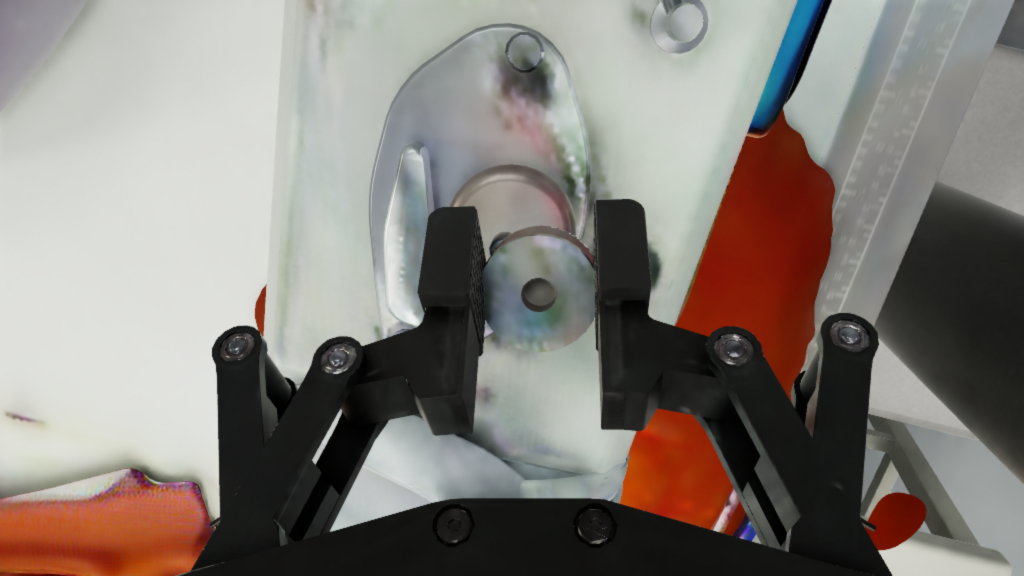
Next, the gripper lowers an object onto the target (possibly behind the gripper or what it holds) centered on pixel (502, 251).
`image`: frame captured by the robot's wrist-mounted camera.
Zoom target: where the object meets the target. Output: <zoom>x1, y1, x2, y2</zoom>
<zoom>440, 190, 630, 380</zoom>
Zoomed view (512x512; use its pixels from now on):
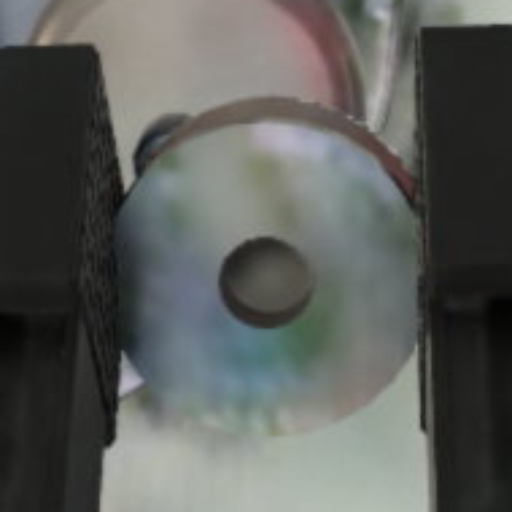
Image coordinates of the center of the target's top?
[168, 166]
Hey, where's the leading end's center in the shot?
[273, 249]
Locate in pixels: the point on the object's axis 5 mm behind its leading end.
[269, 270]
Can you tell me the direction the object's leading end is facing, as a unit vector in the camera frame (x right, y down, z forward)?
[0.09, -0.28, 0.96]
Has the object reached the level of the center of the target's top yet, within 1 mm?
no
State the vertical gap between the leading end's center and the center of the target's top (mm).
8.2 mm
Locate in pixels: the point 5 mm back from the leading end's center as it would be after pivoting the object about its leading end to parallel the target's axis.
[269, 274]
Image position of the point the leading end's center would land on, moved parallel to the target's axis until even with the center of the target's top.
[278, 211]
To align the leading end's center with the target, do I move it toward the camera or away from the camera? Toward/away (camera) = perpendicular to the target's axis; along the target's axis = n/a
toward
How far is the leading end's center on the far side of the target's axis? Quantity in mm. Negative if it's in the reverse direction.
1.5
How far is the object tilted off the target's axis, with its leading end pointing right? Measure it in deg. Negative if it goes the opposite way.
1.1
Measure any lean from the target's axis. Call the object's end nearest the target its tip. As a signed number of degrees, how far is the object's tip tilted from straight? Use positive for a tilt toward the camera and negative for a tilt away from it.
-3.6°
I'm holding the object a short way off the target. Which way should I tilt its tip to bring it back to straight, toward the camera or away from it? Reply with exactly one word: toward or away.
toward
